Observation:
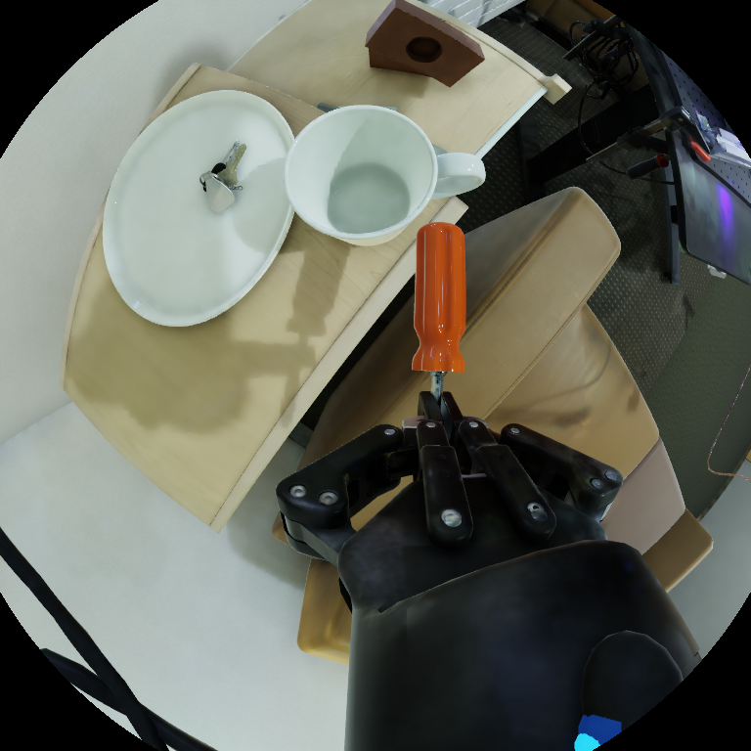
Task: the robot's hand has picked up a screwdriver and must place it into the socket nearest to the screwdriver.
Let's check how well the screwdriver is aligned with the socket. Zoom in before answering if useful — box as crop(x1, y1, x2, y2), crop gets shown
crop(230, 0, 680, 450)
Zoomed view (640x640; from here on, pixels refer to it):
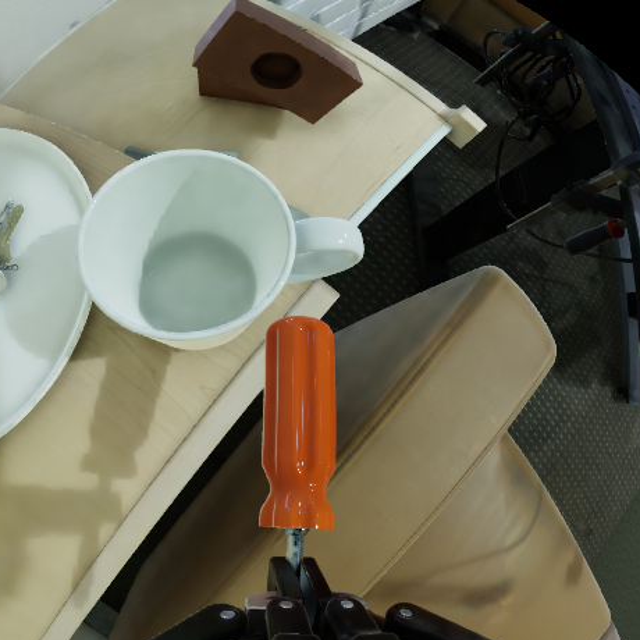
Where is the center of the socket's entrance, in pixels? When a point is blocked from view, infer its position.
(276, 71)
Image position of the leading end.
(299, 326)
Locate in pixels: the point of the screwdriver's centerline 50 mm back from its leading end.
(299, 439)
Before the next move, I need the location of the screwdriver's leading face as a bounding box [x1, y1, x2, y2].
[269, 312, 329, 339]
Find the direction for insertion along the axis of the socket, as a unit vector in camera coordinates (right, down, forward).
[0.04, -1.00, -0.01]
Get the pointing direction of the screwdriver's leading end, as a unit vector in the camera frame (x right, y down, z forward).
[0.05, -1.00, -0.02]
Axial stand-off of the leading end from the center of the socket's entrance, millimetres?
205.1 mm
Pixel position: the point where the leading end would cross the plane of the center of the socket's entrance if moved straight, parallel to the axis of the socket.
(281, 81)
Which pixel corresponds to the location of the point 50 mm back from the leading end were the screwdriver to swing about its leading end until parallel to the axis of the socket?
(299, 439)
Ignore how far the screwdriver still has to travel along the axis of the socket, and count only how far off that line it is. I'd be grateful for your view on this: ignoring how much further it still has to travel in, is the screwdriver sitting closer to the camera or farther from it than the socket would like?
farther
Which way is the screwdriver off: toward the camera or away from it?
Away from the camera, 9.1 mm.
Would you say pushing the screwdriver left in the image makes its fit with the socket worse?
No
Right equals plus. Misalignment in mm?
2.3 mm
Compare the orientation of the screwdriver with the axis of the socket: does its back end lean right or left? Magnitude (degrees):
0 degrees
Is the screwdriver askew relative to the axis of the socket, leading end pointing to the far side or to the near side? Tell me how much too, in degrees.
0 degrees
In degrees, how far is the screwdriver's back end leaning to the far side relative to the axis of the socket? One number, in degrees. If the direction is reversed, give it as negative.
0
